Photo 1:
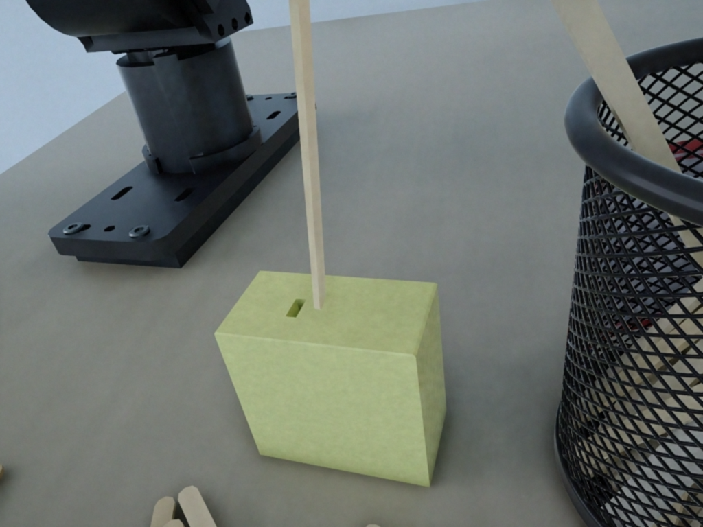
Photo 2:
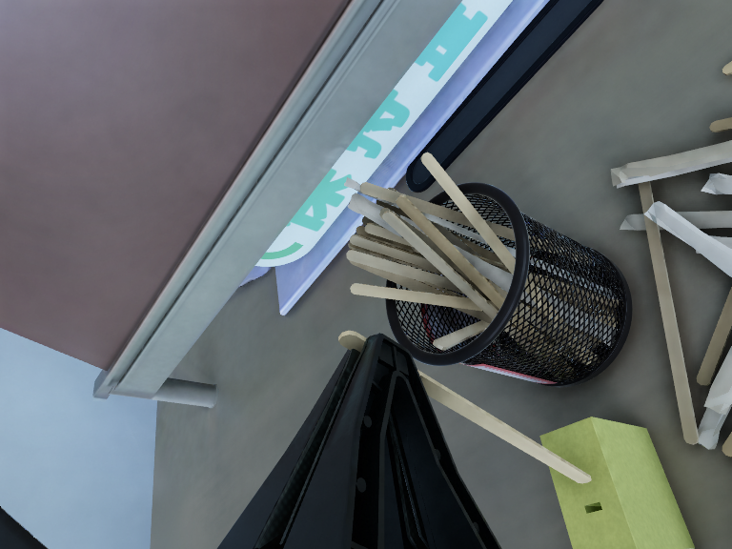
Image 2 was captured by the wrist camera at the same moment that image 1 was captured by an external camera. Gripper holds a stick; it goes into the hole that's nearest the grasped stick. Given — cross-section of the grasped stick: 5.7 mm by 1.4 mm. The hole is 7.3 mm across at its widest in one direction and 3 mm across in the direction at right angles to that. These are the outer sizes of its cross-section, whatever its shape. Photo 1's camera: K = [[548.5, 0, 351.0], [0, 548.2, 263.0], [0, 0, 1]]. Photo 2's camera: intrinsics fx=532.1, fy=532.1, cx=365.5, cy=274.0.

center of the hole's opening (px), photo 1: (296, 307)
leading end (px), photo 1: (320, 305)
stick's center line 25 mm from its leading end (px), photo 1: (315, 228)
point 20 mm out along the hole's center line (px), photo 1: (279, 243)
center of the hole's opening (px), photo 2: (593, 507)
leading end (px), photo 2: (587, 480)
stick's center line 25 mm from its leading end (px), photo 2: (556, 462)
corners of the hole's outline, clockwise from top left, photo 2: (584, 505), (599, 501), (602, 509), (586, 513)
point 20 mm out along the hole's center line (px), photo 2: (565, 506)
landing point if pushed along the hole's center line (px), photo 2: (593, 481)
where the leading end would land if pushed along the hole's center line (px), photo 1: (324, 321)
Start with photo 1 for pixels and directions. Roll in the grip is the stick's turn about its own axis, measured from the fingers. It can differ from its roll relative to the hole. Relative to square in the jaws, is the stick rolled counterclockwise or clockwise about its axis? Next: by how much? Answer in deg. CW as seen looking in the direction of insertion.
5 degrees counterclockwise
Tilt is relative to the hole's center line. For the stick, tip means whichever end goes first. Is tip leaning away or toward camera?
away
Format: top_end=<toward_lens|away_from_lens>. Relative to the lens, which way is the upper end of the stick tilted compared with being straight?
top_end=toward_lens
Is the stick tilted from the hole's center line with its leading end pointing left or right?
left
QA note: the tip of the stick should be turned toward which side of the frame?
Right
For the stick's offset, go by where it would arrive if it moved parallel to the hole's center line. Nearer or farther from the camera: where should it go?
farther
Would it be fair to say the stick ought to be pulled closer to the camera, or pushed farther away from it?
pushed
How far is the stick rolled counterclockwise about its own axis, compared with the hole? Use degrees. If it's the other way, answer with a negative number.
+4
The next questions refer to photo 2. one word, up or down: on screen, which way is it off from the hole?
up
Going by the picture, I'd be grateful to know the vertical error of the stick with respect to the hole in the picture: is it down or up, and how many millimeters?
Up, 10.1 mm
